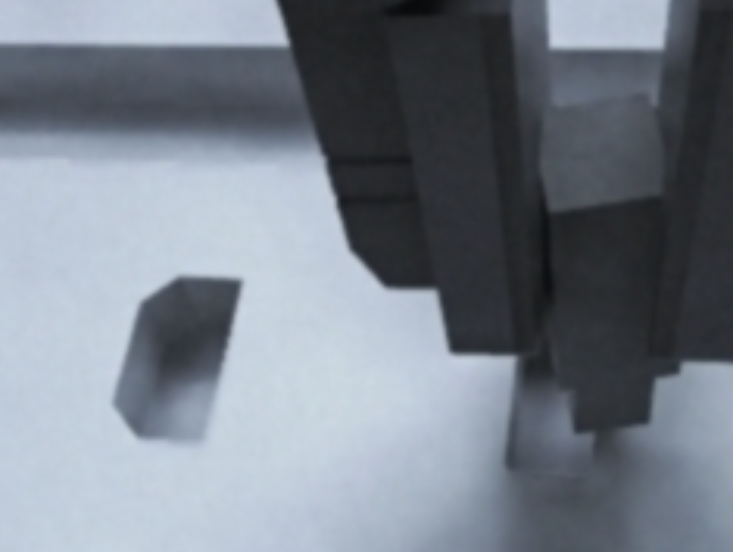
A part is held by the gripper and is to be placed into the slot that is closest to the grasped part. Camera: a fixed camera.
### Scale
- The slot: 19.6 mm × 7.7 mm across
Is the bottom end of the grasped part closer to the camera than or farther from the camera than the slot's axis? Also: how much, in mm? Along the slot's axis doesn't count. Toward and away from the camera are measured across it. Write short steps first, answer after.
Bottom at (593, 340), slot at (556, 377)
Gap along the axis ≈ 3.9 mm
Pushed straight in, it lands at (592, 362)
Its miss has a component of 15.0 px farther from the camera
Scale that way ≈ 9.34 px/mm
Offset = 15.0 / 9.34 = 1.6 mm
Answer: Farther, 1.6 mm

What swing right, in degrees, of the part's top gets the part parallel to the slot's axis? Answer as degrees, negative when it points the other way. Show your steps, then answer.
Bottom at (593, 340)
20 mm back along its center line: (598, 199)
If it were straight, that would be at (599, 201)
The difference has a component of 1.1 px left
At about 13.51 px/mm, that's 1.1 / 13.51 = 0.1 mm
Its top leans asin(0.1 / 20) = 0° that way
Answer: 0

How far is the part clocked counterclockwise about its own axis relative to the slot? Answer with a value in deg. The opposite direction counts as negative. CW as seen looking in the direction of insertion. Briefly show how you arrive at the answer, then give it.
Across its bottom, its midline runs from (557, 346) to (630, 335)
Matched to the slot, that would run from (557, 338) to (630, 342)
So it's rolled about 14° counterclockwise
Answer: 14

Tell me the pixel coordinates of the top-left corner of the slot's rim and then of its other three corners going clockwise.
(524, 287), (605, 291), (590, 476), (503, 469)

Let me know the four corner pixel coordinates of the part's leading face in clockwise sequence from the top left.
(542, 264), (611, 254), (650, 423), (574, 434)

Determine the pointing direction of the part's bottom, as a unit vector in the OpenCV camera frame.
[0.15, 0.47, 0.87]

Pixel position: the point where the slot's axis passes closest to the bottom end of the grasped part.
(555, 356)
